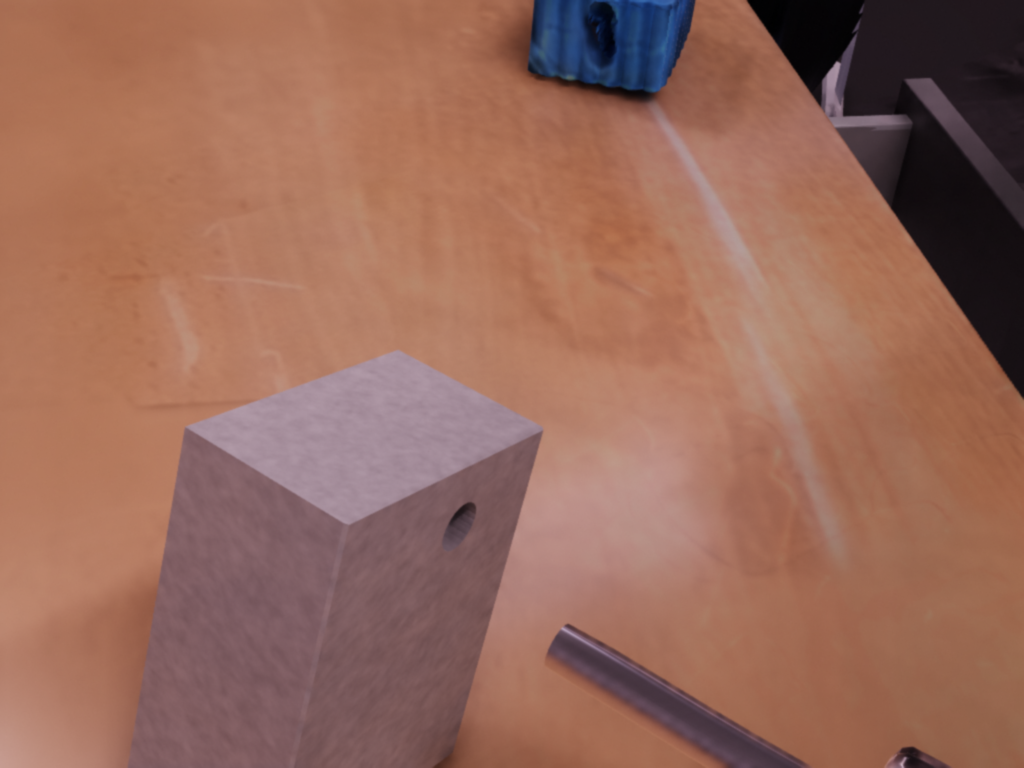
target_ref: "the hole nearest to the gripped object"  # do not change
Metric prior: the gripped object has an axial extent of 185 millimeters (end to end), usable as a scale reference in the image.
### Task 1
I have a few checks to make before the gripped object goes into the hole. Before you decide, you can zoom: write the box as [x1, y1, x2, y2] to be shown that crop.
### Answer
[330, 298, 800, 768]
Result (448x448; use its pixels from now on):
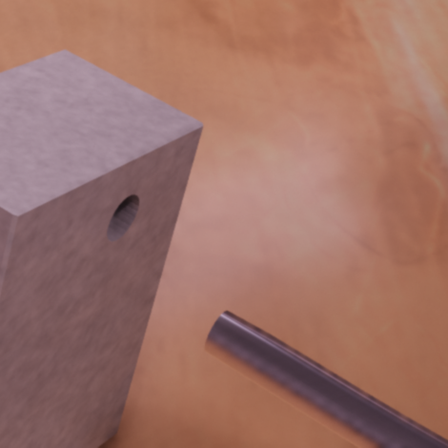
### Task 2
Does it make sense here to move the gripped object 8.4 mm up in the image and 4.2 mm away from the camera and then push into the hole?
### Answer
Not yet. Swing the gripped object's tail end 5 degrees towards the camera, pivoting on its leading end. Then make that move, and guide it straight in.
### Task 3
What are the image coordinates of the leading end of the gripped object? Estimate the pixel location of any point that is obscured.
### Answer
[216, 331]
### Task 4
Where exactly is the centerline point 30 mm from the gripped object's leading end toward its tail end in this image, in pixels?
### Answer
[376, 422]
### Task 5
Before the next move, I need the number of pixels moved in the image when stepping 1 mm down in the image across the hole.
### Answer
5.7
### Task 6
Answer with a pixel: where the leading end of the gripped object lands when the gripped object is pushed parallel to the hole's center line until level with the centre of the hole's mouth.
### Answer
[90, 254]
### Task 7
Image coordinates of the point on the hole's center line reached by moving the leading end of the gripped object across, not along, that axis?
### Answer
[248, 291]
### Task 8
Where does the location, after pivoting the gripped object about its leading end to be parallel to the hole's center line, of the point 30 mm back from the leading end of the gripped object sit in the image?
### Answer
[371, 424]
